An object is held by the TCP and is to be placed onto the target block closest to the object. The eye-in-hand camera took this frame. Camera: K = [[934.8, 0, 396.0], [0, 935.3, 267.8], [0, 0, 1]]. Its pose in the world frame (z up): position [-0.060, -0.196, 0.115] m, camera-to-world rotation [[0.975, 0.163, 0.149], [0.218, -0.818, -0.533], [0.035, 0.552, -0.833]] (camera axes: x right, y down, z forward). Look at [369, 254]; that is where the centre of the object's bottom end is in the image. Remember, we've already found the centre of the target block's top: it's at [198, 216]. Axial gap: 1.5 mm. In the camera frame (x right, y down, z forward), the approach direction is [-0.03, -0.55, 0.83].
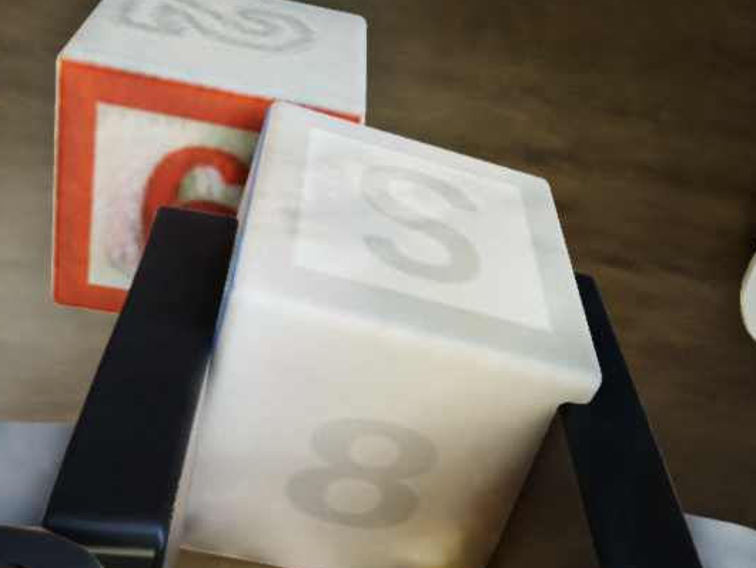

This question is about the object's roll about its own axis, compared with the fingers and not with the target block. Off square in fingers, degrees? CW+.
+6.2°
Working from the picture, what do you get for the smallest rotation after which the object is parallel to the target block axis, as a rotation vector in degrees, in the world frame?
[-1, 0, 0]
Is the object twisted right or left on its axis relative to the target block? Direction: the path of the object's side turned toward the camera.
Right
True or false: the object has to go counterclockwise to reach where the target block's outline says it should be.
True.
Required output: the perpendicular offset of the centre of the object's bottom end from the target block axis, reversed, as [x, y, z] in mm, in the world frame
[-18.0, 0.1, 0.0]
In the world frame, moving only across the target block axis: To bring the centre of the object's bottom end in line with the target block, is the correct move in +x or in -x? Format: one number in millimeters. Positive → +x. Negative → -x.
-18.0
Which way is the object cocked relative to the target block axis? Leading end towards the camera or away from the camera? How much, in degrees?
1.4° towards
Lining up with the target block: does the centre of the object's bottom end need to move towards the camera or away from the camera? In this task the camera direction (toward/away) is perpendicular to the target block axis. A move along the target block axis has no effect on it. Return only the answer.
Towards
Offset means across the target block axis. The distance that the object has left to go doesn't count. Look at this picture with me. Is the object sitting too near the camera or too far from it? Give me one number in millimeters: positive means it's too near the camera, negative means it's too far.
-1.0 mm
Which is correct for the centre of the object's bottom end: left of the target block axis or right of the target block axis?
Right
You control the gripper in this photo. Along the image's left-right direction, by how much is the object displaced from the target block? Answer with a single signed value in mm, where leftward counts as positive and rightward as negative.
-18.0 mm
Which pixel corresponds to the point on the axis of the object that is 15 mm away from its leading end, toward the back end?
[369, 346]
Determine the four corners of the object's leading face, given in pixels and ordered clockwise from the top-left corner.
[272, 92], [551, 177], [448, 384], [205, 324]
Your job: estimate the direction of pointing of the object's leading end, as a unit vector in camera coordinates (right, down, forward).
[-0.02, -0.57, 0.82]
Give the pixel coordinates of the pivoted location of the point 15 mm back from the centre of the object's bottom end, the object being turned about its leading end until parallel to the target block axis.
[371, 343]
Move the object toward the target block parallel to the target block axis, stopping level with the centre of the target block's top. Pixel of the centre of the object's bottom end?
[369, 246]
